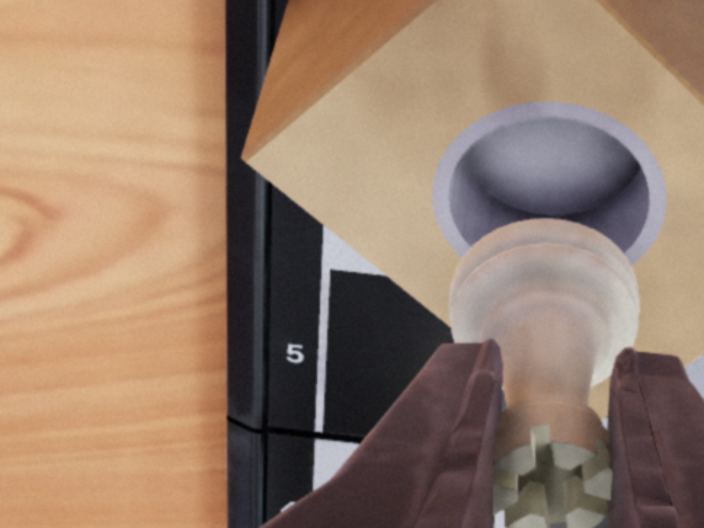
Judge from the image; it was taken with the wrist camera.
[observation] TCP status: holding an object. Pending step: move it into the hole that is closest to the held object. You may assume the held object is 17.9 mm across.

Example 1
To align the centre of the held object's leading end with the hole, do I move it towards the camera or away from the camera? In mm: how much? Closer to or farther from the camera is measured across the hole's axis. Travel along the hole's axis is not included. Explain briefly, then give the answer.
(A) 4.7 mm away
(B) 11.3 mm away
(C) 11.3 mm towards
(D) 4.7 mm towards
Leading end at (544, 294), hole at (548, 200)
Gap along the axis ≈ 21.5 mm
Pushed straight in, it lands at (551, 164)
Its miss has a component of 36.2 px towards the camera
Scale that way ≈ 7.71 px/mm
Offset = 36.2 / 7.71 = 4.7 mm
Answer: A

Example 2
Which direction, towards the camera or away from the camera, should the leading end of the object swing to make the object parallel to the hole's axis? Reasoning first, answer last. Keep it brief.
If it were straight, the object would be seen about 39° from end-on
It's seen about 37° from end-on
Its rear end leans 39 - 37 = 2° towards the camera, so its leading end points away from the camera
Answer: Towards

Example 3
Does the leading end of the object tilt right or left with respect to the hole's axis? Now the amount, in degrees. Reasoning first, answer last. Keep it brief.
Leading end at (544, 294)
20 mm back along its center line: (548, 433)
If it were straight, that would be at (535, 440)
The difference has a component of 12.2 px right
At about 11.62 px/mm, that's 12.2 / 11.62 = 1.0 mm
Its rear end leans asin(1.0 / 20) = 3° that way, so its leading end points left
Answer: 3° left
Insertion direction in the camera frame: [0.04, -0.63, 0.78]
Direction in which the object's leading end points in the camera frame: [-0.02, -0.60, 0.80]
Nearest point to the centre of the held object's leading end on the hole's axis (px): (541, 331)
